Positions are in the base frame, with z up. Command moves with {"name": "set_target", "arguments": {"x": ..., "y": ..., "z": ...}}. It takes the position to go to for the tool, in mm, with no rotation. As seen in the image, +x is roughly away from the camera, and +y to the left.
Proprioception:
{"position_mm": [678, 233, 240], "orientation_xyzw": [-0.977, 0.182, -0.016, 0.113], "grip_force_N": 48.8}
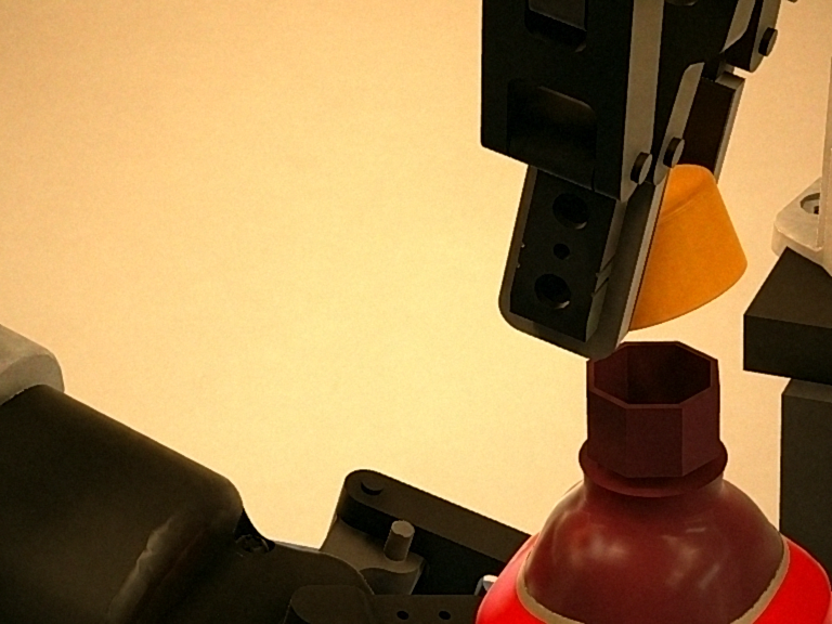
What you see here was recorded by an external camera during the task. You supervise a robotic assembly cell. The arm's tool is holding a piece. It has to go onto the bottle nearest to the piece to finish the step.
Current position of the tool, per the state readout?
[678, 233, 240]
